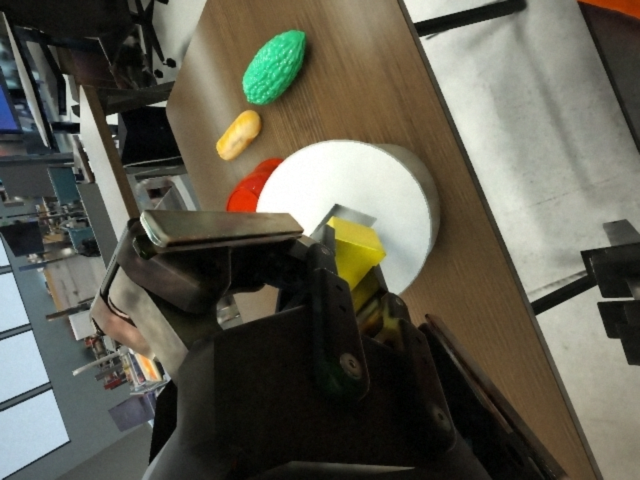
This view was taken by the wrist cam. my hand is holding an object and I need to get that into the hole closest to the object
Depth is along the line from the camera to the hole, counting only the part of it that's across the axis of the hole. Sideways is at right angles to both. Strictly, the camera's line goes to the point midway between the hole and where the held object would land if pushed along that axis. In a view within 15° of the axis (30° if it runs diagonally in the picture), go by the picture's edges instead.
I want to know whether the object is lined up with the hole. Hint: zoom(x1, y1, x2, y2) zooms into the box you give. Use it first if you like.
zoom(260, 170, 390, 300)
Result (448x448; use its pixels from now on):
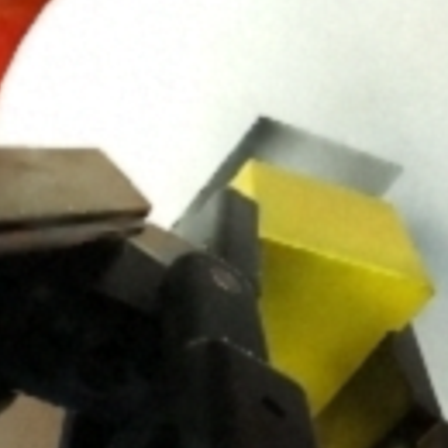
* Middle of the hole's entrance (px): (268, 218)
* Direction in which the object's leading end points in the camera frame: [0.03, -0.37, 0.93]
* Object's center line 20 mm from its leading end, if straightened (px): (240, 291)
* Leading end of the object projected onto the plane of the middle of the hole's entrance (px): (268, 239)
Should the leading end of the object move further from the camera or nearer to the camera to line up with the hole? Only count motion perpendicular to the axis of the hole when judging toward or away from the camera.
Nearer
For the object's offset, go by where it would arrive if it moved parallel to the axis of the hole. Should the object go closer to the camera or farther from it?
Closer
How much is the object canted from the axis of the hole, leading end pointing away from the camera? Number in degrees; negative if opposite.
-2
